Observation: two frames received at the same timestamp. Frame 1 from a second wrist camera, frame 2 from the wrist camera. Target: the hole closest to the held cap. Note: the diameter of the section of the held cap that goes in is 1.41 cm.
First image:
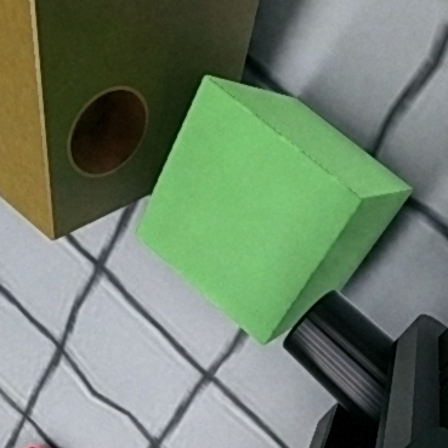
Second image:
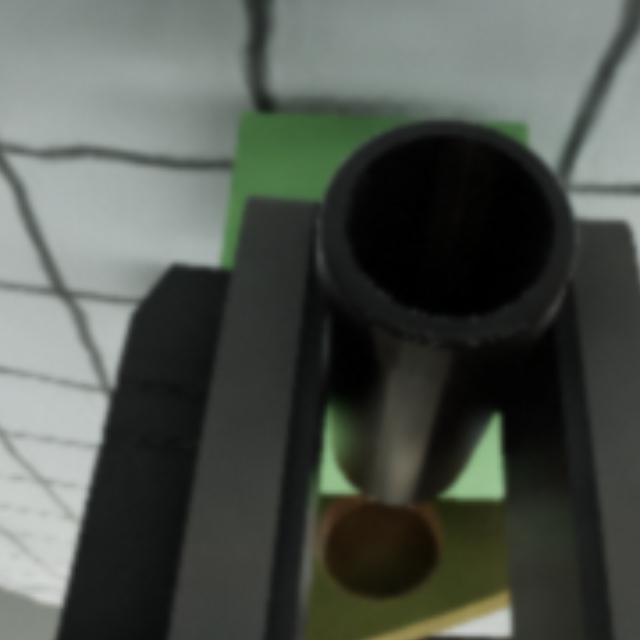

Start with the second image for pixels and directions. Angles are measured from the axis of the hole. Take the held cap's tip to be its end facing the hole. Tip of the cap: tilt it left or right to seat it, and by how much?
Right by 4°

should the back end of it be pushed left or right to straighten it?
left

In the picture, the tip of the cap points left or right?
left

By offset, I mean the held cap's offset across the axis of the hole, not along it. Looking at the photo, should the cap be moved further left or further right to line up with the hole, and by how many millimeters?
Further left, 3.3 mm
